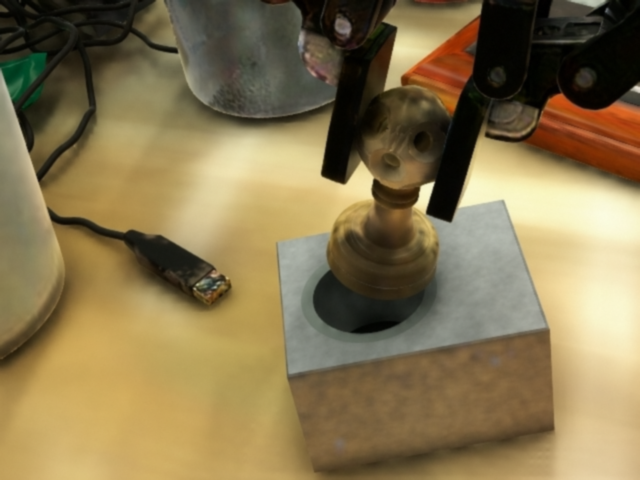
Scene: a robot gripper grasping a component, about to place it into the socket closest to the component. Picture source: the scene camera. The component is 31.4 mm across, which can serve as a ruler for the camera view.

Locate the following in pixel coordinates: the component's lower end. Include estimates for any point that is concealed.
[381, 257]
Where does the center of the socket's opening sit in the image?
[368, 292]
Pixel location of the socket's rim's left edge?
[312, 302]
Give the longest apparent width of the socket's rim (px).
113
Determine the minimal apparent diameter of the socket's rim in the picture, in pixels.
77
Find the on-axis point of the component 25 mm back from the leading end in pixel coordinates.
[395, 195]
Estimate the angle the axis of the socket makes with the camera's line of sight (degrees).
47
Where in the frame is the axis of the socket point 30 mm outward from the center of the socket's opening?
[352, 211]
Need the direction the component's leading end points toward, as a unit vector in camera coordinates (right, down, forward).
[-0.10, 0.67, 0.73]
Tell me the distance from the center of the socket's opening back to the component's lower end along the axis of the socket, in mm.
9
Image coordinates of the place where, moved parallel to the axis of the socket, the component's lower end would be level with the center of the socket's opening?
[385, 279]
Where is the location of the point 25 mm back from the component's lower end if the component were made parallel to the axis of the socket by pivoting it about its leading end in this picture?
[369, 188]
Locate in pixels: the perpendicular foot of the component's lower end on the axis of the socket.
[364, 270]
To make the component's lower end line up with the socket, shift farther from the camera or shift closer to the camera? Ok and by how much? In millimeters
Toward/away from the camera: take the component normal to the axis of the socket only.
4 mm closer
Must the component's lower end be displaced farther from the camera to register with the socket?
No
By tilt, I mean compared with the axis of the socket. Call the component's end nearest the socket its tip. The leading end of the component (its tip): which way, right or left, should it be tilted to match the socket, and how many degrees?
Right, 15°
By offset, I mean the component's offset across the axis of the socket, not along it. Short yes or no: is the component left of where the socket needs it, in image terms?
No
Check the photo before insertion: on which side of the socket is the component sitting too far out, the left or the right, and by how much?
The right, 5 mm
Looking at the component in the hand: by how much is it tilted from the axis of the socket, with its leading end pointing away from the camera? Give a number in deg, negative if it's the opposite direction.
8
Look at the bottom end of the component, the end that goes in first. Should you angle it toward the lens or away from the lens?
toward
